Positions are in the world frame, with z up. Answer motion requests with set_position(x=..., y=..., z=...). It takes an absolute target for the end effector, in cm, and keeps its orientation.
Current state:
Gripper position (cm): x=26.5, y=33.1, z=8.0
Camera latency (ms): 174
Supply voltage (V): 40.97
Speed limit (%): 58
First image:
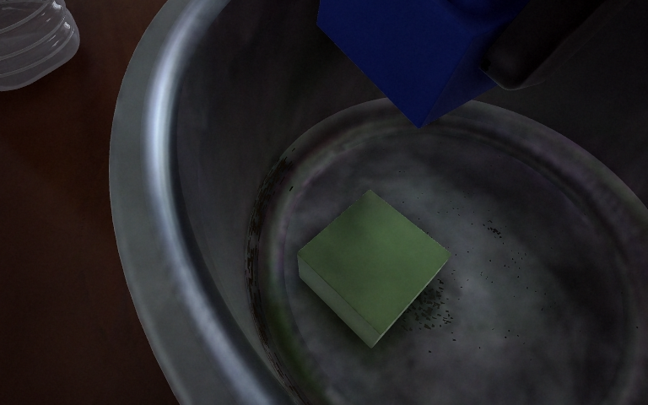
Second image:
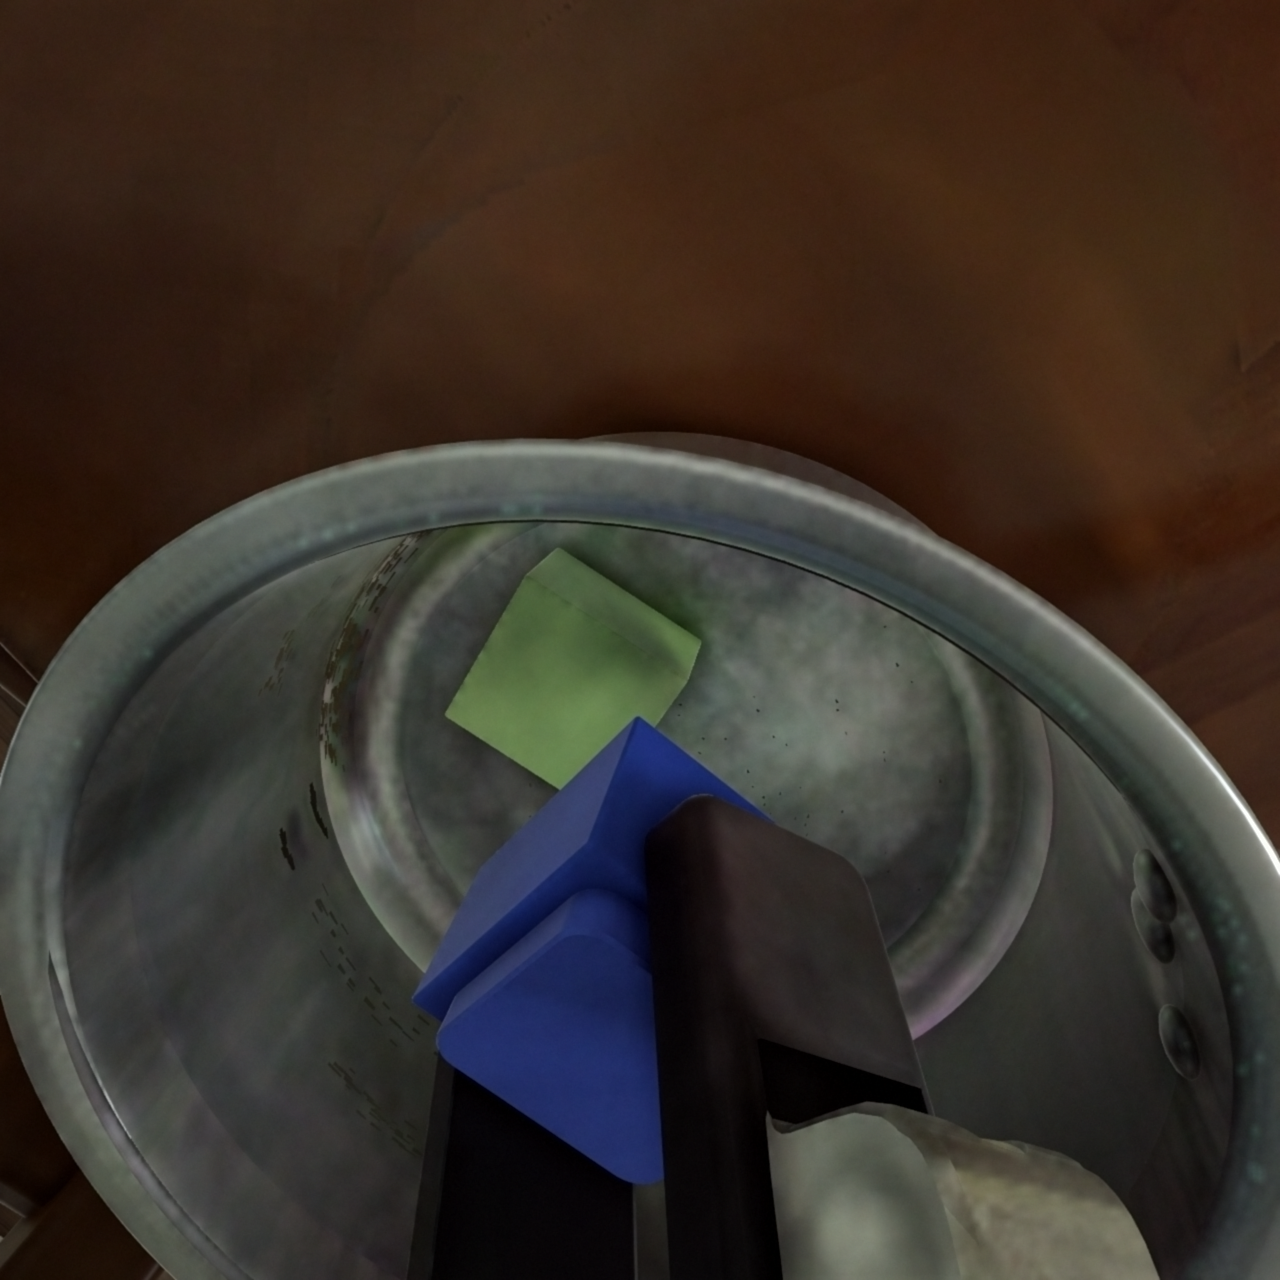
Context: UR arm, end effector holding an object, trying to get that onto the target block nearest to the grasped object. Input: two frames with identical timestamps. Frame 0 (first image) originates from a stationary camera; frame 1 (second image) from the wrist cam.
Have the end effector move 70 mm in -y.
set_position(x=26.5, y=26.1, z=8.0)
